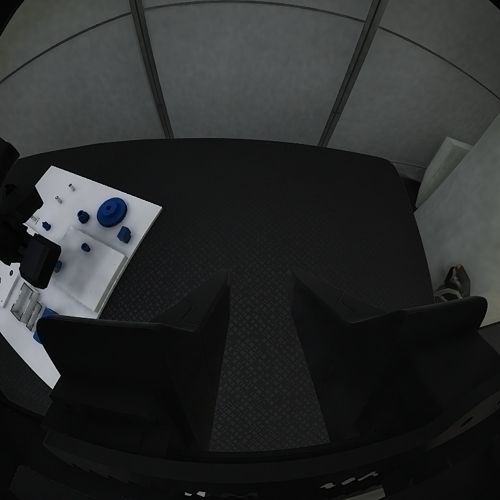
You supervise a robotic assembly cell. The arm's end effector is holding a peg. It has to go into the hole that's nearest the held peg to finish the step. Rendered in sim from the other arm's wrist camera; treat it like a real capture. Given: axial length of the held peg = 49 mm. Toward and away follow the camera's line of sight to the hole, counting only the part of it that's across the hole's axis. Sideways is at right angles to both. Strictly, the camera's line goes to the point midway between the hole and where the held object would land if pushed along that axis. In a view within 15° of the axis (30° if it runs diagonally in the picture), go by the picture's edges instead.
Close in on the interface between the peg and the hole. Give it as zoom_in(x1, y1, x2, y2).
zoom_in(30, 210, 130, 310)
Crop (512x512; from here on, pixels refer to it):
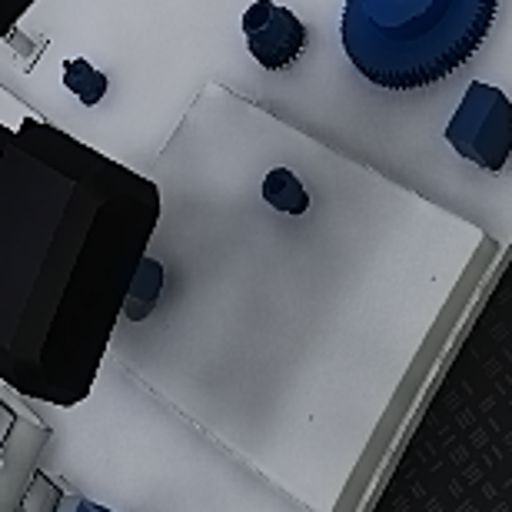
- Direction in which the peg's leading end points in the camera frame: [-0.01, 0.29, 0.96]
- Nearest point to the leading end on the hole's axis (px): (133, 293)
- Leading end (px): (148, 281)
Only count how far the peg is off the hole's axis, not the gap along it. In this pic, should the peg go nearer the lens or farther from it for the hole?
Farther
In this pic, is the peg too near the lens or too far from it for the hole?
Too near
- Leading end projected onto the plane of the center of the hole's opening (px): (155, 285)
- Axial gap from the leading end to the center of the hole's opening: 4.2 mm
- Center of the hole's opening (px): (140, 298)
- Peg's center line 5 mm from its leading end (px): (139, 277)
